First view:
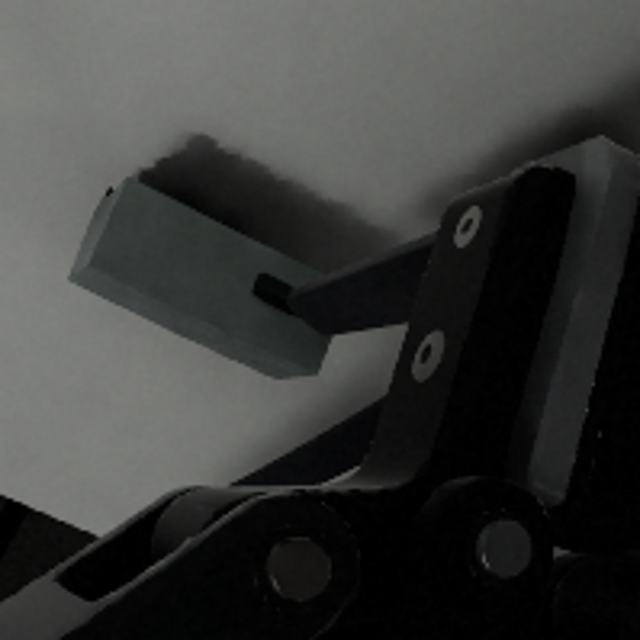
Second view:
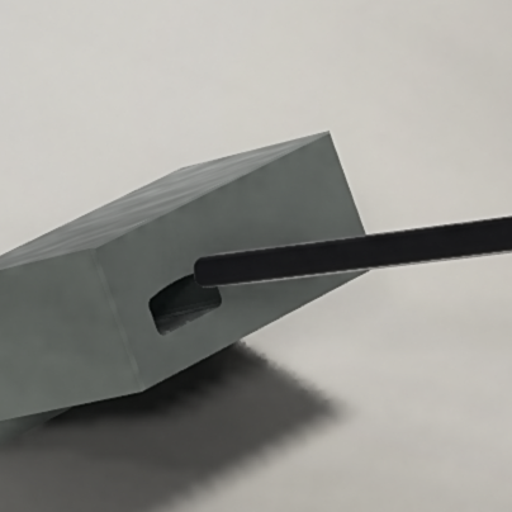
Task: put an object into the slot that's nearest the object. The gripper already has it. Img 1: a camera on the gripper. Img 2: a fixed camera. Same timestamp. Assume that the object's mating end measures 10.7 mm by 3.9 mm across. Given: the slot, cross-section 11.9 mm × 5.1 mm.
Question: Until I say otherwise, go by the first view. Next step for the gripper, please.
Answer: Tilt the object's back end 5 degrees towards the camera, pivoting on its leading end. Twist it 15 degrees counterclockwise, as seen from its back end. Shift the object 3.9 mm up in the image. Then guide it straight in.
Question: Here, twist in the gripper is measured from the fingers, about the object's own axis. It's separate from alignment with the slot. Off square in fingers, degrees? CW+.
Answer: +16°
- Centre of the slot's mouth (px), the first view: x=284, y=297
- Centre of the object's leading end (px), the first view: x=306, y=314
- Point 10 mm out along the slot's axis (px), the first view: x=301, y=292
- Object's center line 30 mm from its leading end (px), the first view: x=385, y=293
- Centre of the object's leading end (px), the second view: x=218, y=270
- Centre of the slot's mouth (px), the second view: x=184, y=300
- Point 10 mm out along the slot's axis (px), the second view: x=246, y=286
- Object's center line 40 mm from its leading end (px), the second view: x=472, y=236
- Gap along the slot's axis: 9.2 mm
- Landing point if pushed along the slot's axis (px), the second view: x=162, y=282
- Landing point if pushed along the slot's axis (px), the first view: x=290, y=318
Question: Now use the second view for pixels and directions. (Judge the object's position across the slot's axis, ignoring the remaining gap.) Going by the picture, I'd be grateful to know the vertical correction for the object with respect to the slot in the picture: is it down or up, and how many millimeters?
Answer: Down, 2.5 mm
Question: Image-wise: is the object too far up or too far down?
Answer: Too far up
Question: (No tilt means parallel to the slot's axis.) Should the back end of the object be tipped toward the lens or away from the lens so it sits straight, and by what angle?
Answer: Away from the lens, 3°
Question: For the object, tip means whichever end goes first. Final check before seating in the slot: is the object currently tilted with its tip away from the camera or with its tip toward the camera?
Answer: It is tilted with its tip 3° away from the camera.
